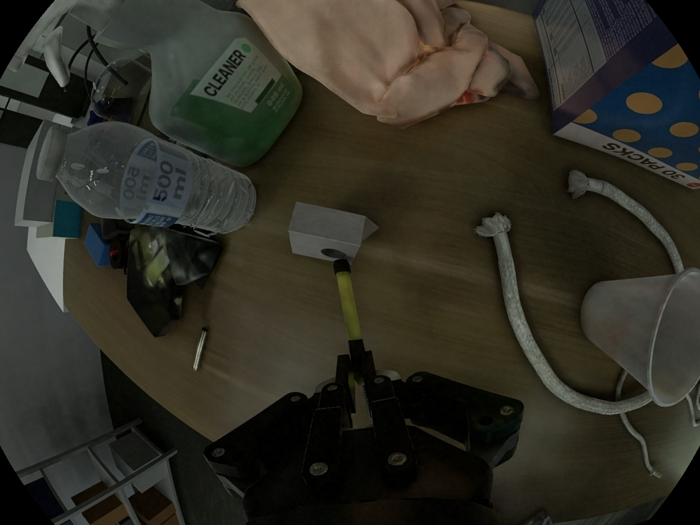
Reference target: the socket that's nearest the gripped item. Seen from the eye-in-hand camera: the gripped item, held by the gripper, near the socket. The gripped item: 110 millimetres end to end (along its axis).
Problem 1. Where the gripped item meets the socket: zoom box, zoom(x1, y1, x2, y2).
zoom(290, 230, 390, 330)
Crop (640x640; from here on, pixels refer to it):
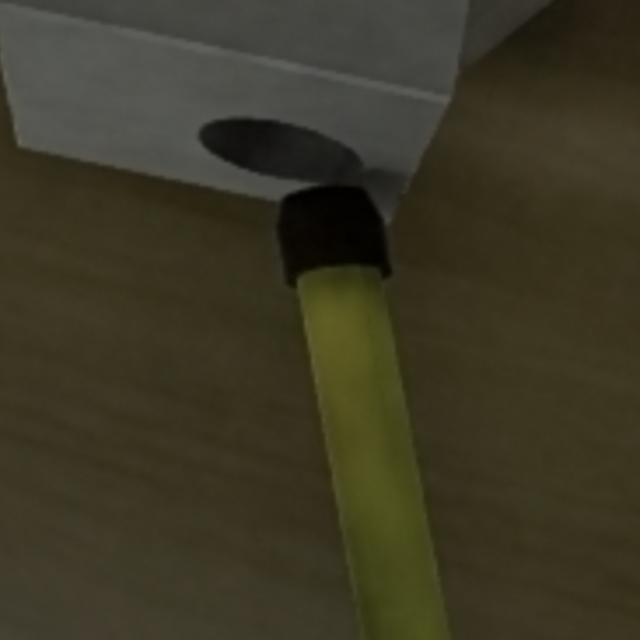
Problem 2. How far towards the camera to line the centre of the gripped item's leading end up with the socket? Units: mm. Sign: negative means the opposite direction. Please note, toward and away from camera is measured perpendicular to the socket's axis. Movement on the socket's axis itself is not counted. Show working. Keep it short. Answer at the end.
Leading end at [325, 198], socket at [279, 151]
Gap along the axis ≈ 3.4 mm
Pushed straight in, it lands at [331, 168]
Its miss has a component of 7.1 px further from the camera
Scale that way ≈ 3.0 px/mm
Offset = 7.1 / 3.0 = 2.4 mm
=> +2.4
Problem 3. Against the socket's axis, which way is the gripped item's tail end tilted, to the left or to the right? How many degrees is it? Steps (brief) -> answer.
Leading end at [325, 198]
30 mm back along its center line: [351, 480]
If it were straight, that would be at [272, 475]
The difference has a component of 78.5 px to the right
At about 9.76 px/mm, that's 78.5 / 9.76 = 8.0 mm
Its tail end leans asin(8.0 / 30) = 15° that way, so its leading end points to the left
=> 15° right
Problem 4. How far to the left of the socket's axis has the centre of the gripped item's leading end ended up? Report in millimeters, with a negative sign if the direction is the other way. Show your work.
Leading end at [325, 198], socket at [279, 151]
Gap along the axis ≈ 3.4 mm
Pushed straight in, it lands at [331, 168]
Its miss has a component of 54.3 px to the right
Scale that way ≈ 9.4 px/mm
Offset = 54.3 / 9.4 = 5.8 mm
=> -5.8
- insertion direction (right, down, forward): [0.17, -0.94, 0.30]
